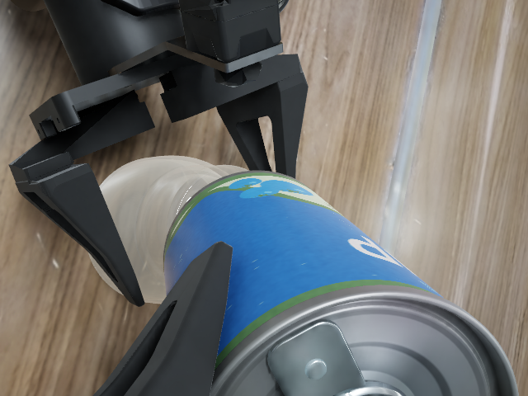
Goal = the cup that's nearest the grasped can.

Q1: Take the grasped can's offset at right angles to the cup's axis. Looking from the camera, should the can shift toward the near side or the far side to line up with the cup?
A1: Far side
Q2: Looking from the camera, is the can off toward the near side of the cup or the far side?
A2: Near side
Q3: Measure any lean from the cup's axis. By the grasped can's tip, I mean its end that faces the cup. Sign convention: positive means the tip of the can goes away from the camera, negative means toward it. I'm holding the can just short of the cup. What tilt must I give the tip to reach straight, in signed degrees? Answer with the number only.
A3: -16
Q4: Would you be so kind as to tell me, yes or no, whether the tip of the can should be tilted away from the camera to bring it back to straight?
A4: No
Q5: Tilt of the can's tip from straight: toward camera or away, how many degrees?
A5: Away, 16°
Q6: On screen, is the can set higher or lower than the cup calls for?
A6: lower
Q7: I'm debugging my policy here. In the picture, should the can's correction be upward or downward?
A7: Upward
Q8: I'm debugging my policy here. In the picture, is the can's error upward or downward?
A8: Downward
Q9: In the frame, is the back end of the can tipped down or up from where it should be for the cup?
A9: down
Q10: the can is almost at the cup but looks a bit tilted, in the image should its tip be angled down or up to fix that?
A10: its tip should be angled down.
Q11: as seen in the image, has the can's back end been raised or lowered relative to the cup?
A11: it's been lowered.
